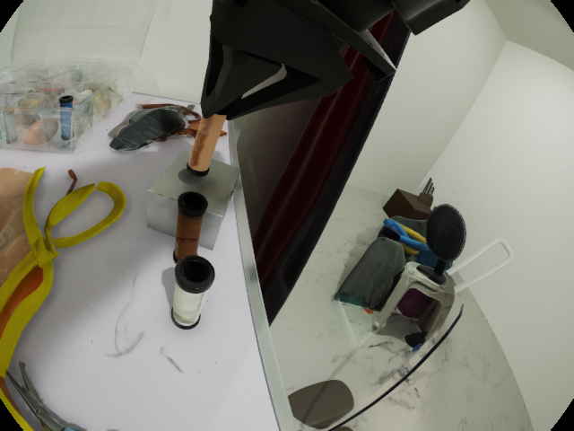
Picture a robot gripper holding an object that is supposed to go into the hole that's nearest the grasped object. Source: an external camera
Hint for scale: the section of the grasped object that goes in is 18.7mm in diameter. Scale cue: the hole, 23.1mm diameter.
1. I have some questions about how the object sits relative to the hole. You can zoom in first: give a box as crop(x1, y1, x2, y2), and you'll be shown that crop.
crop(140, 90, 260, 210)
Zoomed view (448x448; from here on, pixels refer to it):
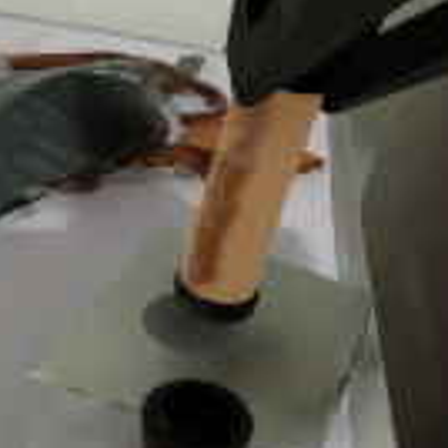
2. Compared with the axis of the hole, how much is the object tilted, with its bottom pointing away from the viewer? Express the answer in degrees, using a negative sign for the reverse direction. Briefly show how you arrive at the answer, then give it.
If it were straight, the object would be seen about 58° from end-on
It's seen about 59° from end-on
Its rear end leans 59 - 58 = 1° away from the viewer, so its bottom points toward the viewer
=> -1
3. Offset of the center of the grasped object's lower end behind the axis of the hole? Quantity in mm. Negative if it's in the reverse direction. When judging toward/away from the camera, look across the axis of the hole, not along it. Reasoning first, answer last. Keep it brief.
Bottom at (213, 301), hole at (194, 322)
Gap along the axis ≈ 4.7 mm
Pushed straight in, it lands at (209, 319)
Its miss has a component of 5.6 px away from the viewer
Scale that way ≈ 2.62 px/mm
Offset = 5.6 / 2.62 = 2.1 mm
=> 2.1
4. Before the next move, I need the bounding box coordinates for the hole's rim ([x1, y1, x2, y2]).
[142, 292, 246, 355]
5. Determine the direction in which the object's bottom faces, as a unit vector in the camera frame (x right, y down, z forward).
[-0.40, 0.74, 0.54]
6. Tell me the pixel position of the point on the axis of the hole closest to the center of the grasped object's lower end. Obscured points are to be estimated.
(198, 304)
